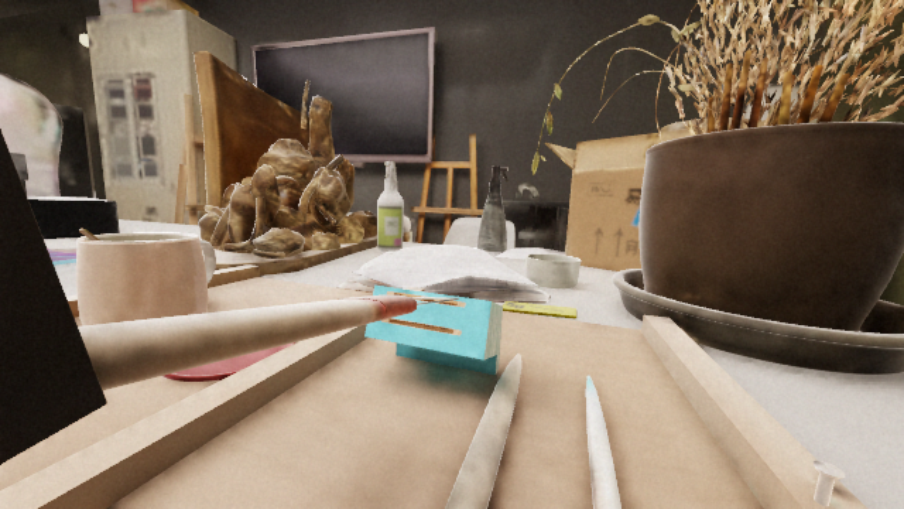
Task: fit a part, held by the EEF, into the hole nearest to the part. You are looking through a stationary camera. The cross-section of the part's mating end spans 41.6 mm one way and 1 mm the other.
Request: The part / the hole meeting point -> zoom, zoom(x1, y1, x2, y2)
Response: zoom(190, 120, 500, 430)
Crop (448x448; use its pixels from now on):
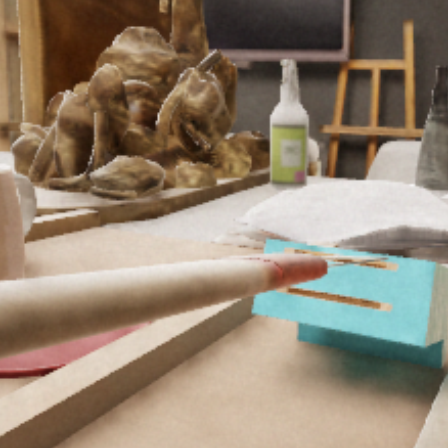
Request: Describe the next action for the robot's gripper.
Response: Swing the part's back end 9° up in the image, pivoting on its leading end. Roll it 7° clockwise, as seen from its back end. Move the part 0.9 mm down in the image and 2.1 mm away from the camera. Then guide it straight in.
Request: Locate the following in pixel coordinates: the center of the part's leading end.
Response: (343, 257)
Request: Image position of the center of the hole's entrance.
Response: (338, 258)
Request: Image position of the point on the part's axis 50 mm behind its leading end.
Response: (289, 267)
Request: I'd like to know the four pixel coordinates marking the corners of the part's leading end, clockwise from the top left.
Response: (301, 255), (388, 257), (388, 259), (301, 258)
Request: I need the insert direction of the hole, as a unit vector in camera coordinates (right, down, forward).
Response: [0.28, 0.21, 0.93]
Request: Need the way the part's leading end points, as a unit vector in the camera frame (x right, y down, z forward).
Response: [0.29, 0.06, 0.95]
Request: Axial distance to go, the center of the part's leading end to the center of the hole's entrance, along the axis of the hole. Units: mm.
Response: 0.2 mm
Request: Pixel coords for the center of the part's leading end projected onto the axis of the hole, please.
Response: (338, 258)
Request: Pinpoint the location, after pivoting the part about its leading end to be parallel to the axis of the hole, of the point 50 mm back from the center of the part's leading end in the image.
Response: (291, 243)
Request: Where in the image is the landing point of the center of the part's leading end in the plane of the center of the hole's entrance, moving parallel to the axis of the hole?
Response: (343, 257)
